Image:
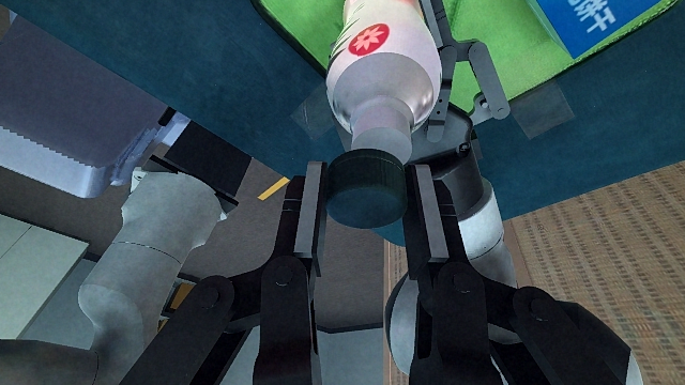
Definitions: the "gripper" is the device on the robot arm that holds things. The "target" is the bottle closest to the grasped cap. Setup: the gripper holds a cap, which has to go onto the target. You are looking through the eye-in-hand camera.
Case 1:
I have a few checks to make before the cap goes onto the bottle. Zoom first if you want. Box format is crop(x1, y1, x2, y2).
crop(310, 90, 460, 240)
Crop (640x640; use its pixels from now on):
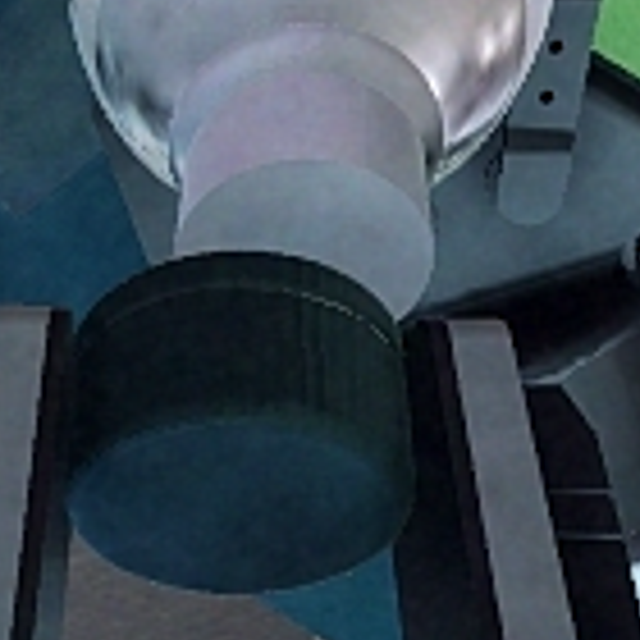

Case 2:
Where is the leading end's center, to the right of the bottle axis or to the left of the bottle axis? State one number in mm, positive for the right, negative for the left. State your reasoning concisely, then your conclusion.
Leading end at (234, 364), bottle at (301, 265)
Gap along the axis ≈ 15.4 mm
Pushed straight on, it lands at (241, 256)
Its miss has a component of 60.3 px to the left
Scale that way ≈ 9.58 px/mm
Offset = 60.3 / 9.58 = 6.3 mm
So: -6.3

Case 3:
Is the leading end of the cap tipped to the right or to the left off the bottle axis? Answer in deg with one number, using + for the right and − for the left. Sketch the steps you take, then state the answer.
Leading end at (234, 364)
10 mm back along its center line: (236, 448)
If it were straight, that would be at (229, 444)
The difference has a component of 6.9 px to the right
At about 10.99 px/mm, that's 6.9 / 10.99 = 0.6 mm
Its tail end leans asin(0.6 / 10) = 3° that way, so its leading end points to the left
So: -3
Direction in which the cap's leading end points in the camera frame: [0.03, -0.81, 0.58]
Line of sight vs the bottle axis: 42°
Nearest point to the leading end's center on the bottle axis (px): (300, 374)
